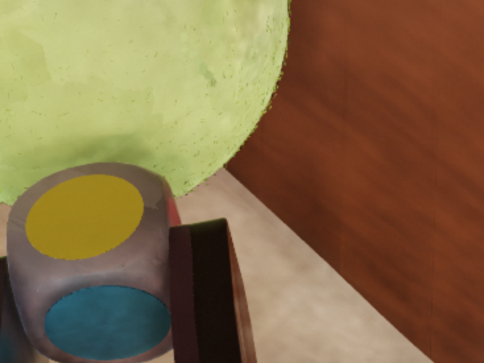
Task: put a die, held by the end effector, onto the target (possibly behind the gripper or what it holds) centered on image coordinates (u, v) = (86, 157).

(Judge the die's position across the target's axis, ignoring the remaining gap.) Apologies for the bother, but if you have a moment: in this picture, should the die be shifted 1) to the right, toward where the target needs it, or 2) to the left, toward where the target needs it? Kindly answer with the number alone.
2
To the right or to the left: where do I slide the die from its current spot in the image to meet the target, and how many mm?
To the left, 2.1 mm
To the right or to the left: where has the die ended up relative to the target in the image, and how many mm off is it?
To the right, 2.1 mm
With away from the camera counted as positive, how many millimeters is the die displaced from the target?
-2.5 mm
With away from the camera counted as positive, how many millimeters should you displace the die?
2.5 mm
